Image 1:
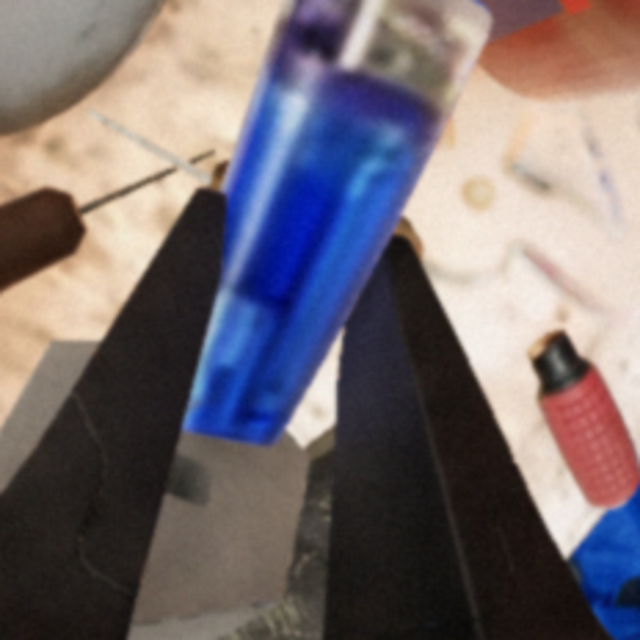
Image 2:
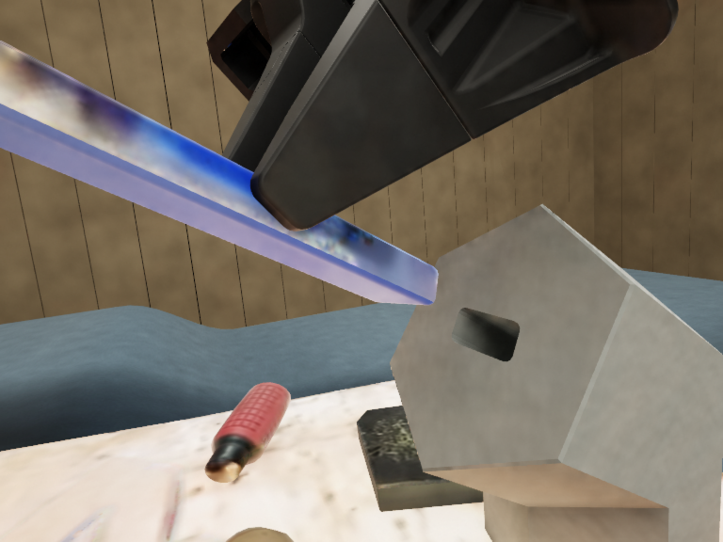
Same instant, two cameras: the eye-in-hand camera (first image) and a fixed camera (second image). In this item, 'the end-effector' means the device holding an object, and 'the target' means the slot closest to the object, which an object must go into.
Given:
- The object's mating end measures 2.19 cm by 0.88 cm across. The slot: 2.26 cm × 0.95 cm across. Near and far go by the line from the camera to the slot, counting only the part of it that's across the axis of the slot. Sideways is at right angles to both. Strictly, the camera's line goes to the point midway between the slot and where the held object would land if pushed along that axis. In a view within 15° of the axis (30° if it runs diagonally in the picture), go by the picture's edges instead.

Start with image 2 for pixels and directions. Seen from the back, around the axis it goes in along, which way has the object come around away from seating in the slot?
Counterclockwise
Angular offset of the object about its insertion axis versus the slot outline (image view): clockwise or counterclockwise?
counterclockwise
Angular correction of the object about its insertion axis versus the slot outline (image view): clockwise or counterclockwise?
clockwise
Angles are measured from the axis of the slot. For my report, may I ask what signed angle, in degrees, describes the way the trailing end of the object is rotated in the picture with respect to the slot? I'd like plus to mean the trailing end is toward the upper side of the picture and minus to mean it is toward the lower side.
-4°
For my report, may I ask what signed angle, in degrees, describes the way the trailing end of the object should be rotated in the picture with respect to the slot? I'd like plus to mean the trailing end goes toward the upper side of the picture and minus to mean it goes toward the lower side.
+4°
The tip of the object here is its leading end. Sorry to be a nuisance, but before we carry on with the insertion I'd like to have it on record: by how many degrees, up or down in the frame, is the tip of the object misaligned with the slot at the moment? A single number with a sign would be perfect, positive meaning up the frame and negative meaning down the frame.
+4°
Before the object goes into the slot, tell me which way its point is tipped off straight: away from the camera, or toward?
Away
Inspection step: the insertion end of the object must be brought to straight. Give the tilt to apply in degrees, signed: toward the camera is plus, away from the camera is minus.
7°
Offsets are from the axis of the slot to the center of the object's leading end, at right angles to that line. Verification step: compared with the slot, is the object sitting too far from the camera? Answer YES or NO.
YES
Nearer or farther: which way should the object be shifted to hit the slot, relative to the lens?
Nearer
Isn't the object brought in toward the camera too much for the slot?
No
